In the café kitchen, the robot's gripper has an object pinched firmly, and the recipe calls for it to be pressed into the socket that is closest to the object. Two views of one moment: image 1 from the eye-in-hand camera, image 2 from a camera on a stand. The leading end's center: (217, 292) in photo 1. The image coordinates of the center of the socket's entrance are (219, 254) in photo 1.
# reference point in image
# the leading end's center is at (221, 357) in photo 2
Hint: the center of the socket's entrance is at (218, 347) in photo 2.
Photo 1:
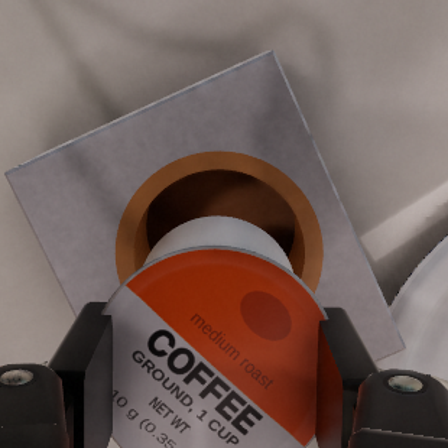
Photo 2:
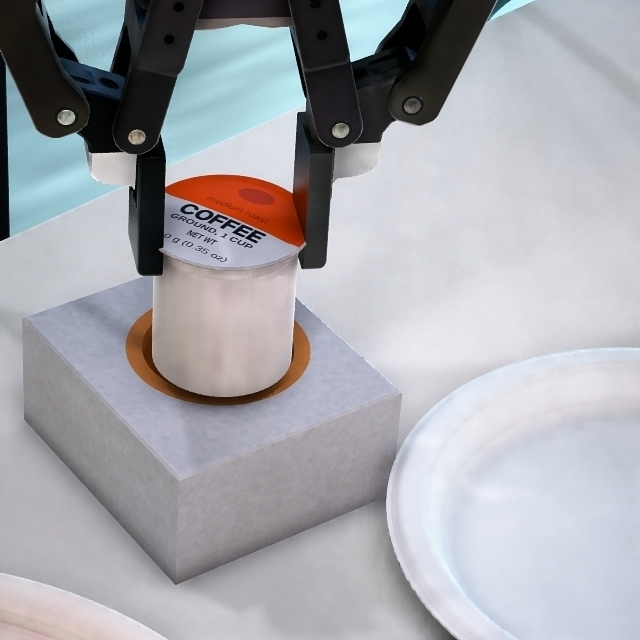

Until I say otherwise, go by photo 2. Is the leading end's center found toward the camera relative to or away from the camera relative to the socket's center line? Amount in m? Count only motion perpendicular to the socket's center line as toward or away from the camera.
toward, 0.0085 m
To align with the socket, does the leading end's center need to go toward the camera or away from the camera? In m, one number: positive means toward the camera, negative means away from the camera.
-0.0085
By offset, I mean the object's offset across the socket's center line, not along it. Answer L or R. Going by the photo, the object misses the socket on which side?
R
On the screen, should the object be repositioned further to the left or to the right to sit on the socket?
It should be repositioned further to the left.
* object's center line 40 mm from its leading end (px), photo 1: (214, 357)
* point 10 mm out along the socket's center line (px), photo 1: (218, 266)
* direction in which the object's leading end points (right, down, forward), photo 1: [-0.01, -0.09, 1.00]
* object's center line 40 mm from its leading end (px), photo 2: (226, 235)
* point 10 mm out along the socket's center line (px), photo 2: (219, 318)
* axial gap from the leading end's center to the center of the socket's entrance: 0.0032 m
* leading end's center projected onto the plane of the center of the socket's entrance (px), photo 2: (221, 366)
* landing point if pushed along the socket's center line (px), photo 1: (217, 288)
